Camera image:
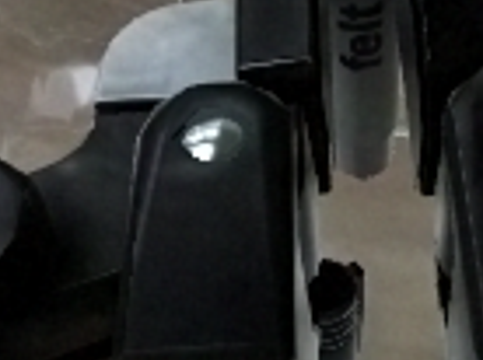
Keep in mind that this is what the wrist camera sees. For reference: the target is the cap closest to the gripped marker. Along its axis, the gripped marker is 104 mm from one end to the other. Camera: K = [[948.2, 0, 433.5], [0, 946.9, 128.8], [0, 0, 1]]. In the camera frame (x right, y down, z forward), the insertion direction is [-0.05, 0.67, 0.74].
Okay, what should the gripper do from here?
Tilt the gripped marker's rear end 7 degrees away from the viewer, pivoting on its leading end. Shift the gripped marker 0.76 cm to the left and 0.14 cm toward the viewer. Then guide it straight in.
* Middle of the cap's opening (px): (322, 286)
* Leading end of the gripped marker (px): (363, 178)
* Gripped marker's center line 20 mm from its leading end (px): (361, 102)
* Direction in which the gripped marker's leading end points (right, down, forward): [-0.04, 0.58, 0.81]
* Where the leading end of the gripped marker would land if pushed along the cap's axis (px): (364, 277)
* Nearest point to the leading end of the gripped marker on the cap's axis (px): (315, 187)
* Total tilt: 7 degrees
